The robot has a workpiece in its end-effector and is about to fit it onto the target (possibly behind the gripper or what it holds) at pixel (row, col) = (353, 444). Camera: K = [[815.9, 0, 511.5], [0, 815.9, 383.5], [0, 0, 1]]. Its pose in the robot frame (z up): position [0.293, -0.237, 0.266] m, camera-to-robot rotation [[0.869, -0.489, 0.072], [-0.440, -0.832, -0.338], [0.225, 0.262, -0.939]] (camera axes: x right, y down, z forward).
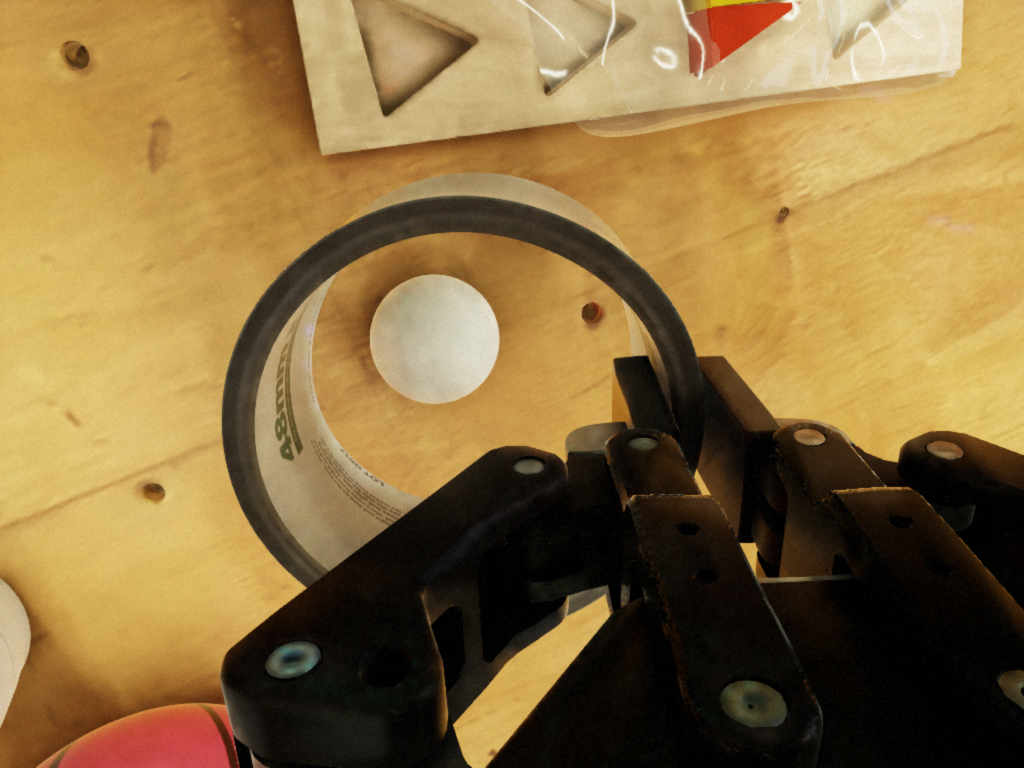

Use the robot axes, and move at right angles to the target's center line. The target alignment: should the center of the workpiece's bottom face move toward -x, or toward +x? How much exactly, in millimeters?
-x, 3.9 mm
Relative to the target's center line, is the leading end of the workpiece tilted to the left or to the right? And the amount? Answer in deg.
right, 13 deg
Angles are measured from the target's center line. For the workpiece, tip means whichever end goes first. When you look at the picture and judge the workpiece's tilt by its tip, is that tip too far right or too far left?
The tip is too far right.
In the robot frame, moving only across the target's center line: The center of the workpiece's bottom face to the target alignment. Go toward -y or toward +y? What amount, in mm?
-y, 5.5 mm
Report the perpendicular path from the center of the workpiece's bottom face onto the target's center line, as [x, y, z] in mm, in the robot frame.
[-3.9, -5.5, 0.0]
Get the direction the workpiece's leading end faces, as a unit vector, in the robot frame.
[0.22, -0.05, -0.97]
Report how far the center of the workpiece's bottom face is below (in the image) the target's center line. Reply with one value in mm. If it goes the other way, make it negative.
-6.7
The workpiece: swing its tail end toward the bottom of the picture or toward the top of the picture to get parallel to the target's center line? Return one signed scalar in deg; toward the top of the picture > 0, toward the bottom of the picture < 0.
+3
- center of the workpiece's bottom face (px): [468, 359]
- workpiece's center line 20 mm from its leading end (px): [464, 386]
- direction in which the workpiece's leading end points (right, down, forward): [-0.01, -0.32, 0.95]
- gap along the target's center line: 35.3 mm
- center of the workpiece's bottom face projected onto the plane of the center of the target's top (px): [447, 330]
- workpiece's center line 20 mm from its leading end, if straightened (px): [484, 380]
